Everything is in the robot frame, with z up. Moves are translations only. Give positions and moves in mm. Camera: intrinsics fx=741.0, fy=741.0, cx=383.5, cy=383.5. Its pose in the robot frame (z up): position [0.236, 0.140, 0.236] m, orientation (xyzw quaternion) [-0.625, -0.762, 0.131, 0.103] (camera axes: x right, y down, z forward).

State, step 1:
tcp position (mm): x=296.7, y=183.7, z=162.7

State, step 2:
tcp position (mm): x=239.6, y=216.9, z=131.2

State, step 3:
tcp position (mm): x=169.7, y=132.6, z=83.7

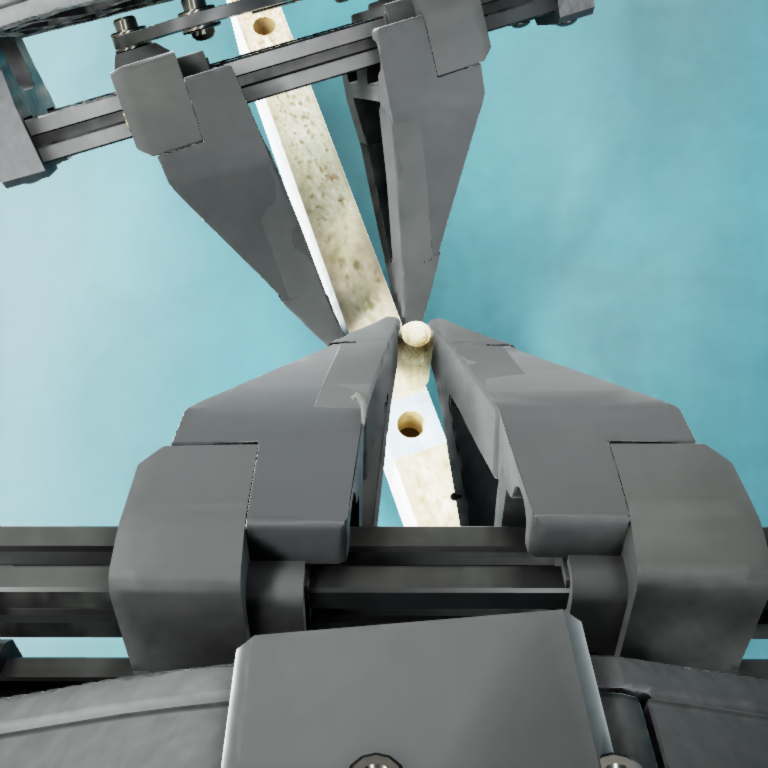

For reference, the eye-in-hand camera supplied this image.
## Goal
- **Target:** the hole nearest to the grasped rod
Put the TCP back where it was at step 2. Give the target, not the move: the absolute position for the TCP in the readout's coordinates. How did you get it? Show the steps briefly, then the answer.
Now at x=169.7, y=132.6, z=83.7
Move by x=69.9, y=84.3, z=47.5
x: 169.7 + 69.9 = 239.6
y: 132.6 + 84.3 = 216.9
z: 83.7 + 47.5 = 131.2
Final answer: x=239.6, y=216.9, z=131.2

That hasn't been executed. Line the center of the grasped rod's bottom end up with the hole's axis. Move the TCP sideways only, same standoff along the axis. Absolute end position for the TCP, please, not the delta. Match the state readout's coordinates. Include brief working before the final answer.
Now at x=169.7, y=132.6, z=83.7
Move by x=2.3, y=0.9, z=0.0
x: 169.7 + 2.3 = 172.0
y: 132.6 + 0.9 = 133.5
z: 83.7 + 0.0 = 83.7
Final answer: x=172.0, y=133.5, z=83.7
